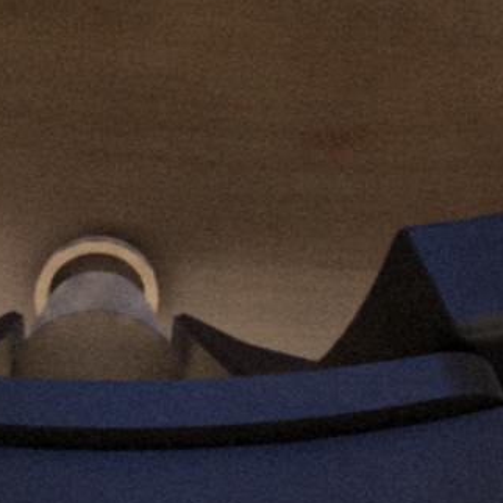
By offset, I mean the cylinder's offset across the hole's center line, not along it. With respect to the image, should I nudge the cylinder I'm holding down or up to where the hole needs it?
down
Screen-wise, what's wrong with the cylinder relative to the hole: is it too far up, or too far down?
It's too far up on the screen.
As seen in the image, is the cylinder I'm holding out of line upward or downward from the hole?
upward
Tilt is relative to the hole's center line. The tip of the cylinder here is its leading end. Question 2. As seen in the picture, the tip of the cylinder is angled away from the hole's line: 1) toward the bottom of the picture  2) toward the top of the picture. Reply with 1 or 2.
1
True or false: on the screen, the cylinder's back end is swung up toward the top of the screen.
True
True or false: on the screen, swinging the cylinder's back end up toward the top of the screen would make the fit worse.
True
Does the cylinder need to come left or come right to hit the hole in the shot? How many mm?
Left, 1.1 mm
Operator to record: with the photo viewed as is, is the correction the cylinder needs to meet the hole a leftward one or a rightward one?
Leftward
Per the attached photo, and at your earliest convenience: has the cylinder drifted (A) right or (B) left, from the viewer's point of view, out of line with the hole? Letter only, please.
A
